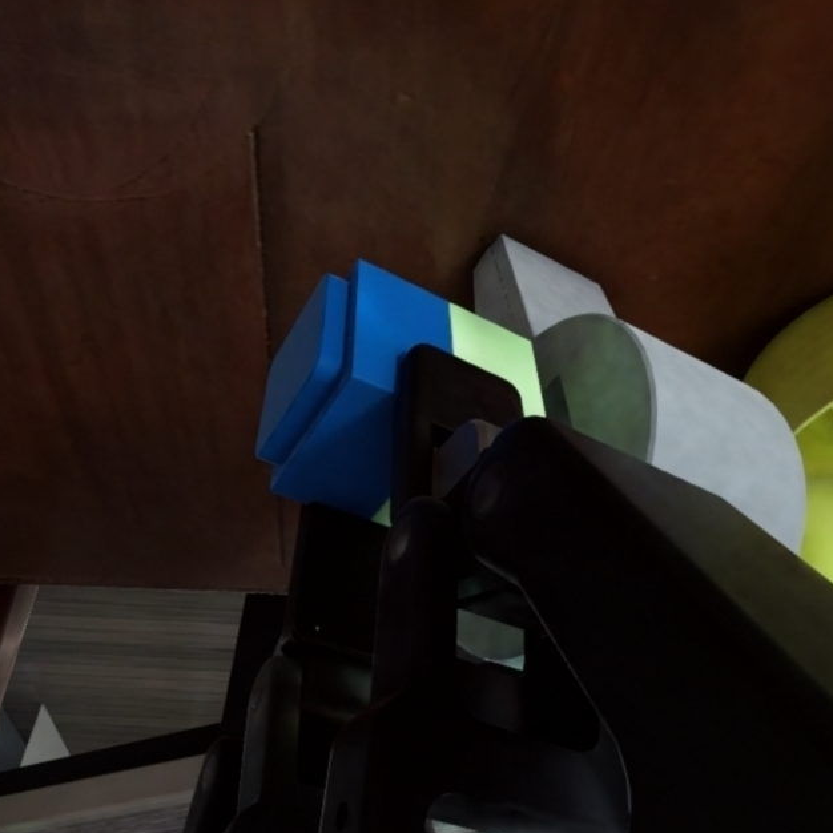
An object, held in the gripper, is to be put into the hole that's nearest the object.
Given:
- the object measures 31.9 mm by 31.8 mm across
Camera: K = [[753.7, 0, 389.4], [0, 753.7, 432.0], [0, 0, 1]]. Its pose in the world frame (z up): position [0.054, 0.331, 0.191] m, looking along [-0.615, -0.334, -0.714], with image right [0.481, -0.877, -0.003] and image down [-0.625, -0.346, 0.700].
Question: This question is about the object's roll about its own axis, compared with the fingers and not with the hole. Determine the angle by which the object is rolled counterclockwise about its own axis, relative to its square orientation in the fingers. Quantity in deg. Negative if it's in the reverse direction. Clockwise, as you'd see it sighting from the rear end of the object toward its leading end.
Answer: -1
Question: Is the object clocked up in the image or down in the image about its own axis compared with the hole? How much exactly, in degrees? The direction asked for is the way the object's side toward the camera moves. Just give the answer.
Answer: Down, 1 degree
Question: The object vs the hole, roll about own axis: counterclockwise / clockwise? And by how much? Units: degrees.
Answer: Clockwise, 1 degree
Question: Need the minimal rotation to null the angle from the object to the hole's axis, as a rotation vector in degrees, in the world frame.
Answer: [-1, 0, 1]
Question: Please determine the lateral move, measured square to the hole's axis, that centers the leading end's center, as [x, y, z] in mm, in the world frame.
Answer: [-4.4, 0.0, 0.1]
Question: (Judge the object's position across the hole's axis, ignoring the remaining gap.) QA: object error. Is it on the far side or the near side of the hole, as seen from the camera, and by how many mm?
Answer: Near side, 2.8 mm
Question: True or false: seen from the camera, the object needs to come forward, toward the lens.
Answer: False
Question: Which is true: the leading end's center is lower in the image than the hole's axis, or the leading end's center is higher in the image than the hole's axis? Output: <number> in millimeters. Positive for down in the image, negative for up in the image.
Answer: -3.4
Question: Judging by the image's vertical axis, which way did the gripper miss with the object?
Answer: Up
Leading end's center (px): (491, 447)
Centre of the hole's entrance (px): (522, 478)
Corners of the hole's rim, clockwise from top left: (559, 373), (588, 492), (484, 585), (472, 467)
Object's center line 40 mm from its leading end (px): (305, 370)
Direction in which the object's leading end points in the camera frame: [0.87, 0.34, 0.35]
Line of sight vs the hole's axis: 60 degrees
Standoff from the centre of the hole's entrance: 10.5 mm
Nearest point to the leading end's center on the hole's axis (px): (479, 460)
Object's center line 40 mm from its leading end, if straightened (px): (304, 370)
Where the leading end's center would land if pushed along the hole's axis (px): (535, 464)
